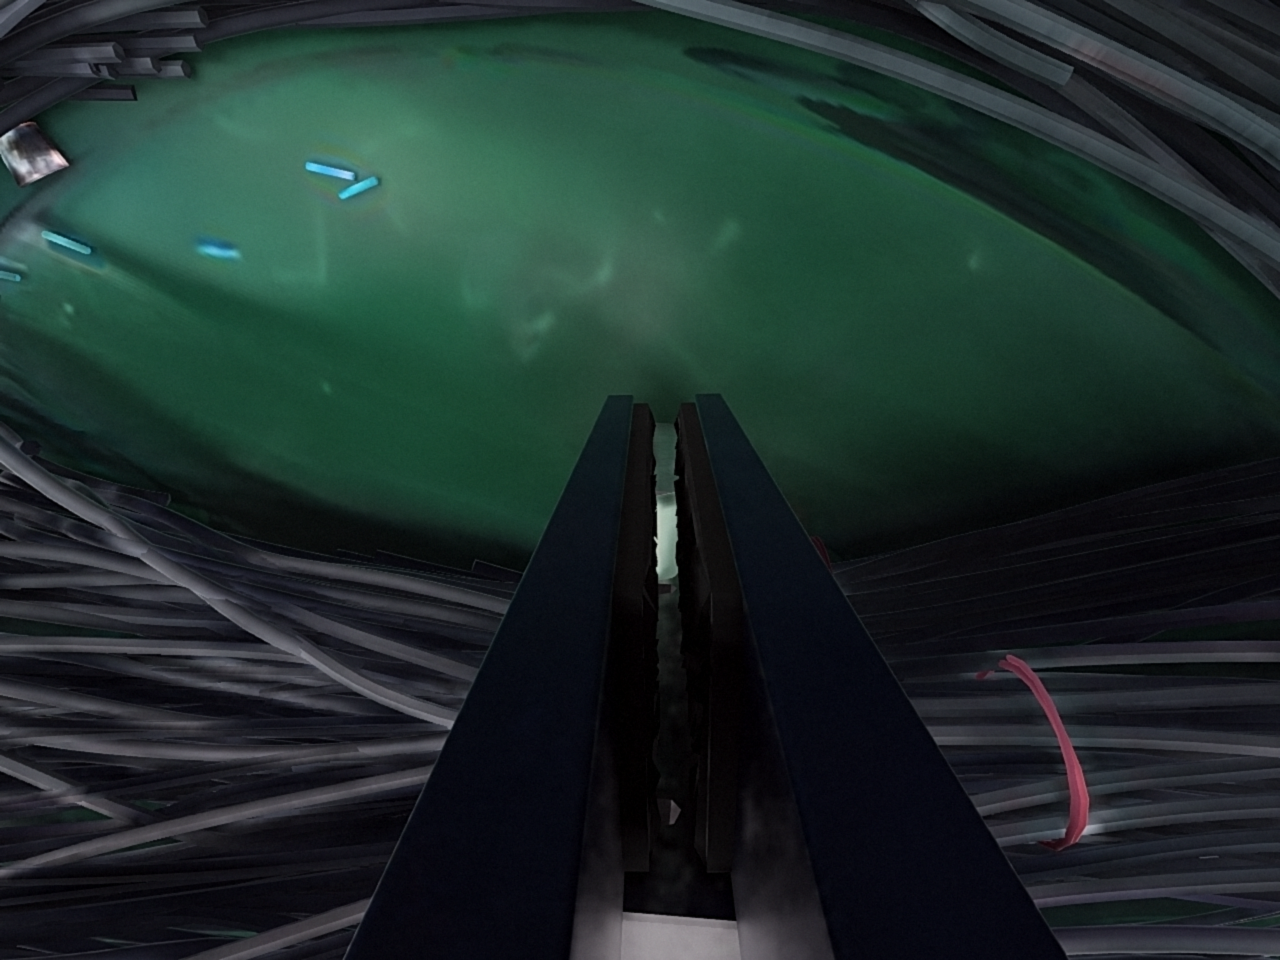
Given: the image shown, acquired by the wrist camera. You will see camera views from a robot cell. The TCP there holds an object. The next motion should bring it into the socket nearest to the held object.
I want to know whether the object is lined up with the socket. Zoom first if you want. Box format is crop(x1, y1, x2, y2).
crop(580, 470, 720, 610)
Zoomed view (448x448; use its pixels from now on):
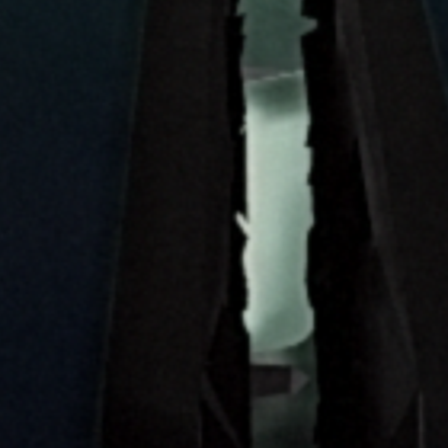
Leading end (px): (270, 358)
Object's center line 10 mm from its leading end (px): (272, 161)
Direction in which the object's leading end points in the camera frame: [0.00, 0.95, 0.32]
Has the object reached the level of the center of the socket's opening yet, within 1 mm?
Yes
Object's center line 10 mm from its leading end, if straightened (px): (284, 162)
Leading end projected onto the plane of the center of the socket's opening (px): (270, 359)
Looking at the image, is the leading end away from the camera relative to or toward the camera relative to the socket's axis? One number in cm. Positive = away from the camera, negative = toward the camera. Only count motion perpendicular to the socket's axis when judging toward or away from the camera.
0.20
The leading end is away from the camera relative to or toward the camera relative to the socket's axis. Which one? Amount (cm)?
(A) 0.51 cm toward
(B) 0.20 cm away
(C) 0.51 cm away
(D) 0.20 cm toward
B
